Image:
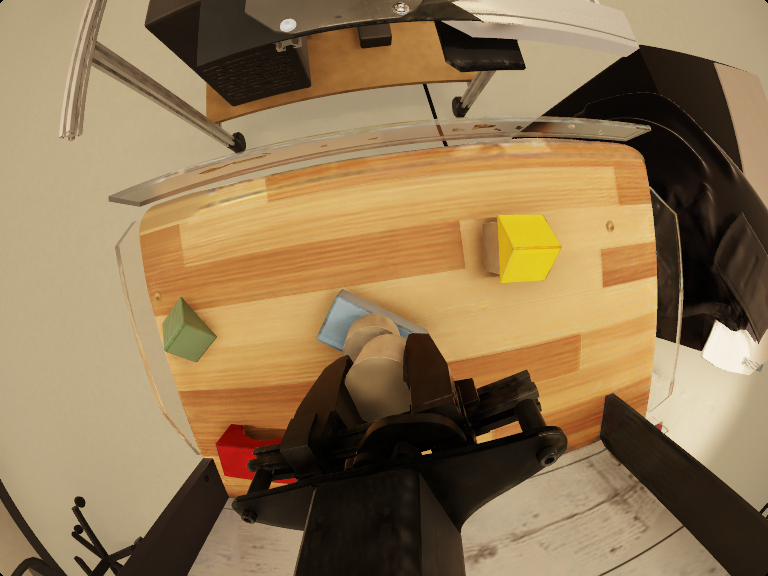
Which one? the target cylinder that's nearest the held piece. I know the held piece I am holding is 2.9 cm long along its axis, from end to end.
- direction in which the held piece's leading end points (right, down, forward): [0.14, -0.14, 0.98]
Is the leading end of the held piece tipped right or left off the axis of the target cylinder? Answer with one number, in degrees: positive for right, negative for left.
9
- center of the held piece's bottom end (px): x=390, y=364
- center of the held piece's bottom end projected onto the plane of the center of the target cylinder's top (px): x=390, y=360
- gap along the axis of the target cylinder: 5.6 mm
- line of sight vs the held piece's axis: 23°
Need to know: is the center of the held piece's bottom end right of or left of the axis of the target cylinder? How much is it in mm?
right, 7.7 mm
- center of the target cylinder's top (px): x=373, y=356
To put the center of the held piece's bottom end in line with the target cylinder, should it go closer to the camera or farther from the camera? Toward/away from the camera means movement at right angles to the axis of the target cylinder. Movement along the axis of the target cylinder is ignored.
closer
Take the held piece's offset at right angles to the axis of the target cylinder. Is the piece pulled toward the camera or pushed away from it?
pushed
